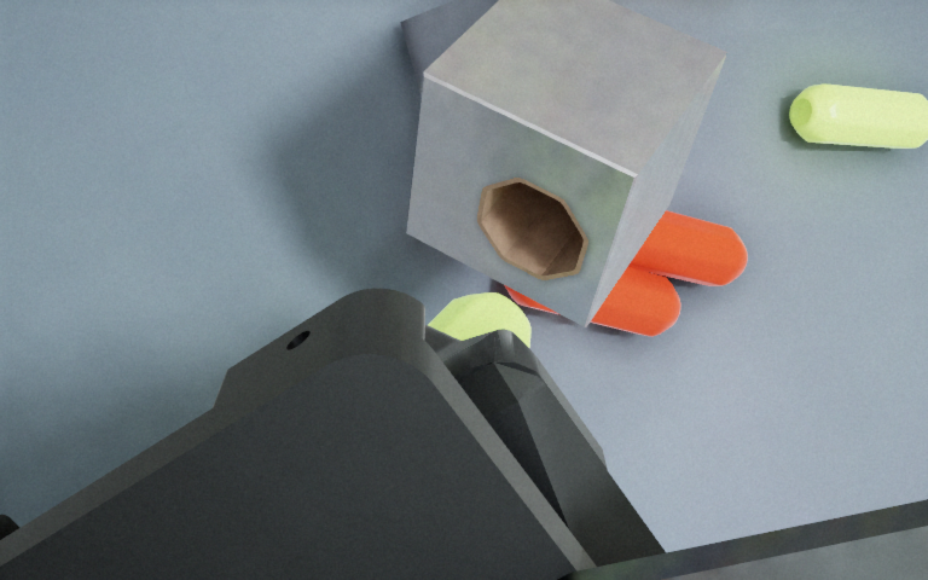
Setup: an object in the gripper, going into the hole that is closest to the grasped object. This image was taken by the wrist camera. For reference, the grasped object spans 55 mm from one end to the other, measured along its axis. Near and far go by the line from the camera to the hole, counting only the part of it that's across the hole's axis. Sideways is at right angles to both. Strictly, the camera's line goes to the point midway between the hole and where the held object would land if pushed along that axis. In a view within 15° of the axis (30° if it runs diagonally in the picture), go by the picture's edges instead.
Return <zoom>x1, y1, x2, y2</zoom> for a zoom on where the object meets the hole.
<zoom>400, 70, 730, 400</zoom>
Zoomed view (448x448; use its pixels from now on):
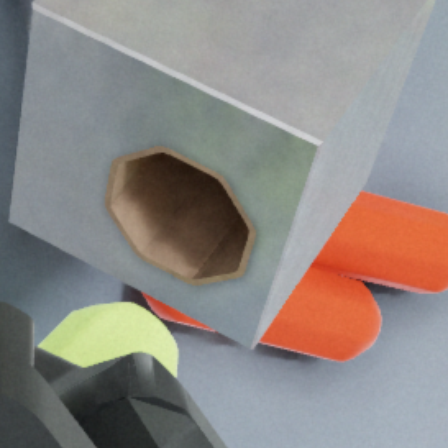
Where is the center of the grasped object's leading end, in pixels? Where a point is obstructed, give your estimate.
(148, 330)
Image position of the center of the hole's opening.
(177, 218)
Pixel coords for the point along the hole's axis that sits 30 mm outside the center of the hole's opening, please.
(69, 355)
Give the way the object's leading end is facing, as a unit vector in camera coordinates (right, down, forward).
[0.65, -0.65, 0.40]
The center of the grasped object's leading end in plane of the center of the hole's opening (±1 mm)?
no
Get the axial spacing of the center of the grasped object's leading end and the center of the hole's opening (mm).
13.1 mm
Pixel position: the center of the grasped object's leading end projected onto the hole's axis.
(132, 275)
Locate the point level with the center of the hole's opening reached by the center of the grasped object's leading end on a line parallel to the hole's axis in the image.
(191, 273)
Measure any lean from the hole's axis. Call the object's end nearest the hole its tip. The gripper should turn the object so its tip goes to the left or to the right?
So the tip goes to the left.
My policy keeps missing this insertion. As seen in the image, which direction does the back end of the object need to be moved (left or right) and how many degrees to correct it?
Right, 6 degrees
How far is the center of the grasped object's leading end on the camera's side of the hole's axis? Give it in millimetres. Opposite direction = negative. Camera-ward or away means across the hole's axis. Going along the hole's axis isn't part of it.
-7.8
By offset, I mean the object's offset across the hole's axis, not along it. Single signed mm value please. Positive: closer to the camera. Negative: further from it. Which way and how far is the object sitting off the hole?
-7.8
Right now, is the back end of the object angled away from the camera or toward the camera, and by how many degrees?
Away from the camera, 13 degrees
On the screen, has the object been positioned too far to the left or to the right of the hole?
It has been positioned too far to the right.
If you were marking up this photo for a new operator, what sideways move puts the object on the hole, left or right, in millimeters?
Left, 6.4 mm
